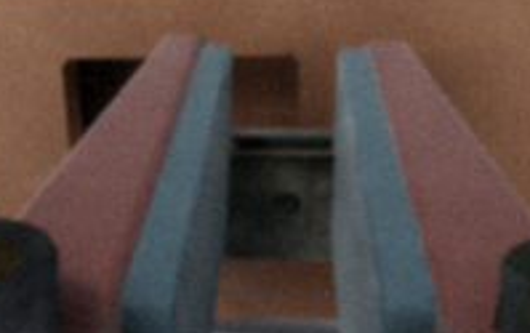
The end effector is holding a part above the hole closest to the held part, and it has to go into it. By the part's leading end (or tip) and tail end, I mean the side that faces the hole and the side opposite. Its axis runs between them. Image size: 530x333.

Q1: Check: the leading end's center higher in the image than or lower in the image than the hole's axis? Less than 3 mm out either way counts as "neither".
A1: lower
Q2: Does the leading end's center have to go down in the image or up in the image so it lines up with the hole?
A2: up
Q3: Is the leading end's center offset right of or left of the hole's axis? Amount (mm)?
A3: right, 10 mm
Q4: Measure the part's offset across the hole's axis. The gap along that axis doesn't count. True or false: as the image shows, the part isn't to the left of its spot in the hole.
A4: True
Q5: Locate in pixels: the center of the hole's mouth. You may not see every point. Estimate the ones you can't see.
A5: (183, 133)
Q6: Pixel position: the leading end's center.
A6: (263, 179)
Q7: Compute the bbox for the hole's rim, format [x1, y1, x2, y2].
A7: [61, 54, 299, 208]
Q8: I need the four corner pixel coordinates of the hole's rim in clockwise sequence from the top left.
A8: (61, 59), (298, 54), (299, 205), (74, 208)
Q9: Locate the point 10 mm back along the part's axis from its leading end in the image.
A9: (261, 201)
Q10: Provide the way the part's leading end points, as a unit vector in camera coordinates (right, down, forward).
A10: [0.02, -0.37, 0.93]
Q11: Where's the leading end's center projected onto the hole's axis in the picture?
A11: (180, 137)
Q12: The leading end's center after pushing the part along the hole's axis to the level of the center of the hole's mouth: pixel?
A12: (263, 175)
